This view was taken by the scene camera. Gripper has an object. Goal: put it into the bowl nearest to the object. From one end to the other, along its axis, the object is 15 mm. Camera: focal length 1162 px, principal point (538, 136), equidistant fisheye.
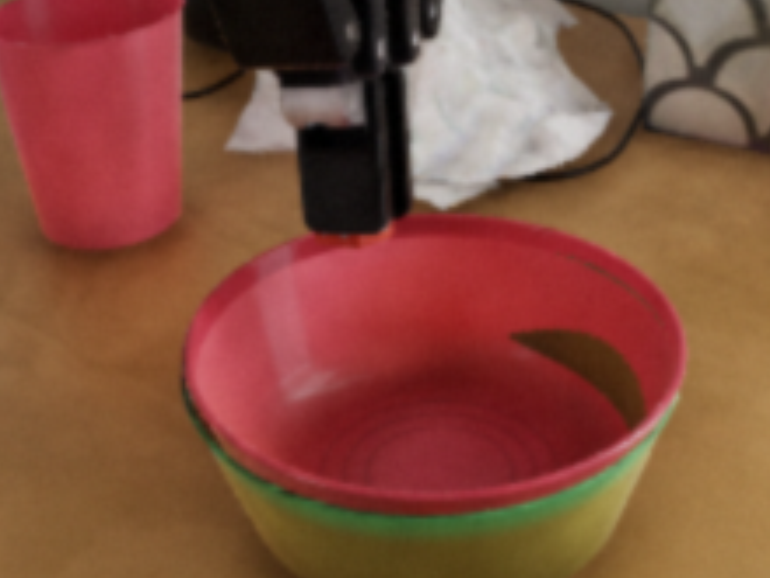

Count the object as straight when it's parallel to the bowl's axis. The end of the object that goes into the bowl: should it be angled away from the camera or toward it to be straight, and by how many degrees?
Away from the camera, 16°

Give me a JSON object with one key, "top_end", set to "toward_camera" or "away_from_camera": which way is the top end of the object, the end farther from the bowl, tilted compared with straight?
{"top_end": "away_from_camera"}

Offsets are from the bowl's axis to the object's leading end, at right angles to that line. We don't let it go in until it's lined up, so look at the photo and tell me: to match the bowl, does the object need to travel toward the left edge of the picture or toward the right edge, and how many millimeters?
Toward the right edge, 18.4 mm

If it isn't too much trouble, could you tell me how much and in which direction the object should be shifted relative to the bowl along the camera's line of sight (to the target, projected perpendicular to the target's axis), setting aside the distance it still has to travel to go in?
27.2 mm toward the camera

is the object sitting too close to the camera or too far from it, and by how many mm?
too far from the camera, 27.2 mm

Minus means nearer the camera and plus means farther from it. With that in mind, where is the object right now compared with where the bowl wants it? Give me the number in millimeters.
+27.2 mm
